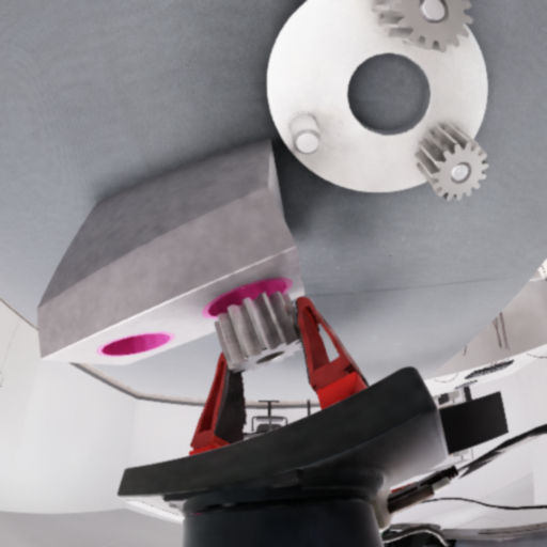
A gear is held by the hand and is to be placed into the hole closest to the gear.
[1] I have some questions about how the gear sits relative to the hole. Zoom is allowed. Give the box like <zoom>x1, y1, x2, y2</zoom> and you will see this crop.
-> <zoom>150, 200, 310, 360</zoom>
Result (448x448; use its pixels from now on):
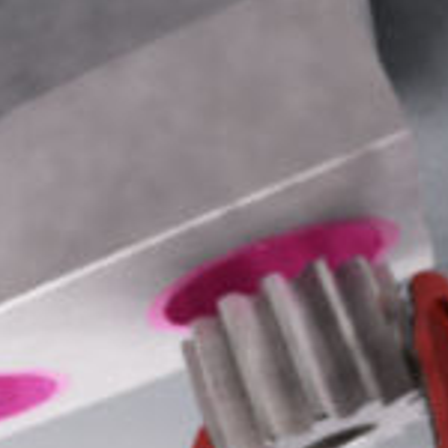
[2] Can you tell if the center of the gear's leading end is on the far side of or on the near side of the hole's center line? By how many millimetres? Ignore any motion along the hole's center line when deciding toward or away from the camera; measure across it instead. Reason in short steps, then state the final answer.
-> Leading end at (289, 316), hole at (275, 281)
Gap along the axis ≈ 8.1 mm
Pushed straight in, it lands at (274, 276)
Its miss has a component of 4.3 px to the near side
Scale that way ≈ 1.46 px/mm
Offset = 4.3 / 1.46 = 2.9 mm
=> Near side, 2.9 mm
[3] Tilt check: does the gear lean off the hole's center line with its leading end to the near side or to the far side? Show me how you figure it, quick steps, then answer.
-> If it were straight, the gear would be seen about 77° from end-on
It's seen about 69° from end-on
Its back end leans 77 - 69 = 8° to the near side, so its leading end points to the far side
=> Far side
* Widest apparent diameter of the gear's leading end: 224 px
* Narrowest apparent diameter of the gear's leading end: 83 px
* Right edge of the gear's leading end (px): (394, 275)
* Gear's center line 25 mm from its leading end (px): (337, 438)
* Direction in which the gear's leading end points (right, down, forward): [-0.36, -0.81, 0.46]
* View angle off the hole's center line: 74 degrees
